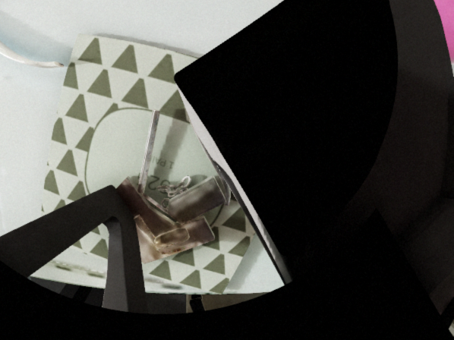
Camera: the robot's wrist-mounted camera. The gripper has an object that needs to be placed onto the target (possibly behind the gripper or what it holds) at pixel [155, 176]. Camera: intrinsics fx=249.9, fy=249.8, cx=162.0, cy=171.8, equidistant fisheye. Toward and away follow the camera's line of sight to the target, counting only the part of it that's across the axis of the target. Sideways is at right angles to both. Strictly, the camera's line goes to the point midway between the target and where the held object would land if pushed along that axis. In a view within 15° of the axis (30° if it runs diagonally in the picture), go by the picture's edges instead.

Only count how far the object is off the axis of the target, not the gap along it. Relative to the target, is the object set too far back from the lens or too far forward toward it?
Too far back from the lens, 6.1 mm.
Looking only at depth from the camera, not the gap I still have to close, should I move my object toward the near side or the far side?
Toward the near side.
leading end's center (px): (167, 197)
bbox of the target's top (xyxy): [38, 29, 309, 297]
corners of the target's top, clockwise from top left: (76, 29), (309, 98), (222, 297), (38, 234)
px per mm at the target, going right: 2.6
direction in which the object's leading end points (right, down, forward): [0.12, -0.26, 0.96]
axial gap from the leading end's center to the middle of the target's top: 0.8 mm
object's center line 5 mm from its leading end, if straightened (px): (165, 202)
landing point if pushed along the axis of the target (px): (167, 197)
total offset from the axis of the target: 9.6 mm
